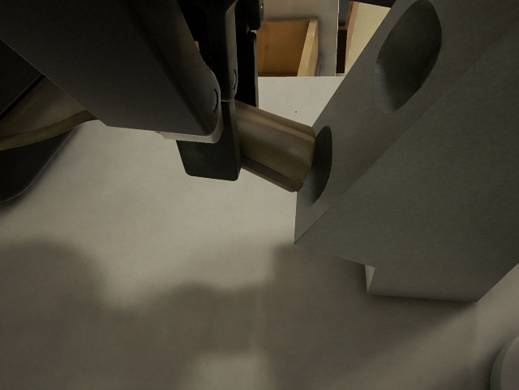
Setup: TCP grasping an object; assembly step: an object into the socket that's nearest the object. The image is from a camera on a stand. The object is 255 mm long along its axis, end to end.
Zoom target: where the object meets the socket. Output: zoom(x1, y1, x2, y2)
zoom(200, 90, 370, 260)
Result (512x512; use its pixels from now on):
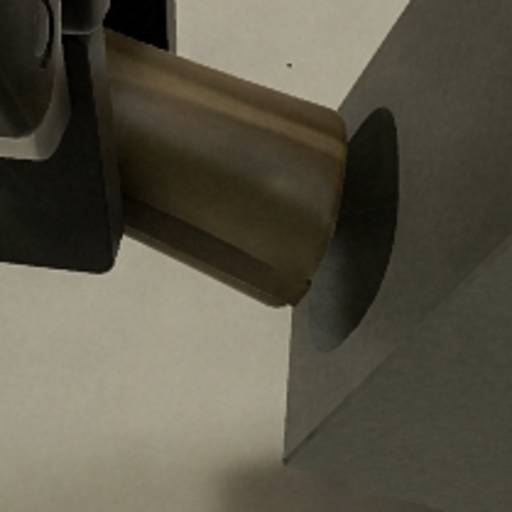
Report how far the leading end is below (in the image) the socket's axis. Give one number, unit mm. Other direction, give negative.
-0.4
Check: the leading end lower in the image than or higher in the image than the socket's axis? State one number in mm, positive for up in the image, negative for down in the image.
+0.4
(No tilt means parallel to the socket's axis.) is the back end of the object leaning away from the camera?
yes
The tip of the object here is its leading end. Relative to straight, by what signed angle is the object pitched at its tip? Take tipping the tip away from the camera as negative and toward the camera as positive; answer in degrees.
+2.3°
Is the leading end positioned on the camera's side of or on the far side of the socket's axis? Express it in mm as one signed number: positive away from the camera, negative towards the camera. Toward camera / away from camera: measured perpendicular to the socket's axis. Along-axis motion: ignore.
+4.1
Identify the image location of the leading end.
[316, 213]
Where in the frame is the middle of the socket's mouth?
[350, 228]
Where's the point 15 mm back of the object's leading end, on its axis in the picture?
[223, 174]
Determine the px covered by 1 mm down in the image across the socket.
7.1
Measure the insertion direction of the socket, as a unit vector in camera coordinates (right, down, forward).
[0.93, 0.29, 0.21]
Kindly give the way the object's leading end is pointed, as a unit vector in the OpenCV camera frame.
[0.92, 0.35, 0.18]
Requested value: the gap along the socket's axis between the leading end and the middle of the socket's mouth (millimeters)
4.3
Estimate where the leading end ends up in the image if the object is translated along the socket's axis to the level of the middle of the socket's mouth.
[342, 222]
